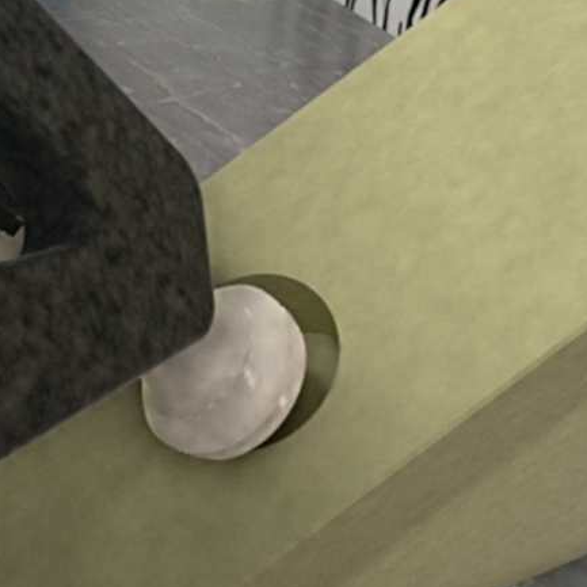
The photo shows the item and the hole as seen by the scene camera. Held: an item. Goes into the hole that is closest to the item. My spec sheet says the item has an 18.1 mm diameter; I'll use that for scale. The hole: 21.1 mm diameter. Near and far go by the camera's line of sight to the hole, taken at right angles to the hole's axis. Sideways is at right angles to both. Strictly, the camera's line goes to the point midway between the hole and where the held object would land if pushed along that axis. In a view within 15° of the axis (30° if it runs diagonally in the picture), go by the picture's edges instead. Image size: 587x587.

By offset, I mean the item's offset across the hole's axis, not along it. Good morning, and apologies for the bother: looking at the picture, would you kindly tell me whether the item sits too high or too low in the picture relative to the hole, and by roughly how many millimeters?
Too low, by 2.4 mm
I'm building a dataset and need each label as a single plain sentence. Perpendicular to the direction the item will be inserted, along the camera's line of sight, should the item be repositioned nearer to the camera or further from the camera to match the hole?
It should be repositioned further from the camera.
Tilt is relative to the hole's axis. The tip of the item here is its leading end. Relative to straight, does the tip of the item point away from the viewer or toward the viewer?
toward
